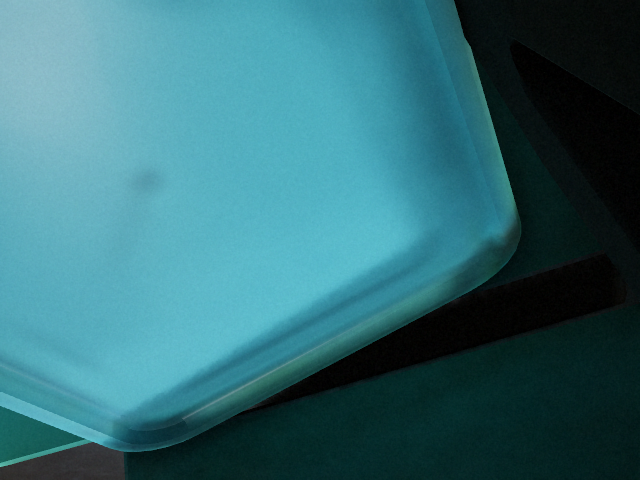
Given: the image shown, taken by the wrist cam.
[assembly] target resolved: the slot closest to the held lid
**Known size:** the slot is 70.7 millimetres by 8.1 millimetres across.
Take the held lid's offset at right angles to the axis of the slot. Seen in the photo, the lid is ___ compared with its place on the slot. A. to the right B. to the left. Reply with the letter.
B

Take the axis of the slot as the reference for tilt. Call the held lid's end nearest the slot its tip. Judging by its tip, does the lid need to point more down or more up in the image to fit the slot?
up

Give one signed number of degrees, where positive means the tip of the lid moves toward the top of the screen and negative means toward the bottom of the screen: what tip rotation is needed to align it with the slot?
2.6

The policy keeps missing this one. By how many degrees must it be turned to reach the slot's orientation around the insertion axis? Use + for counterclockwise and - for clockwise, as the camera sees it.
-11.5°
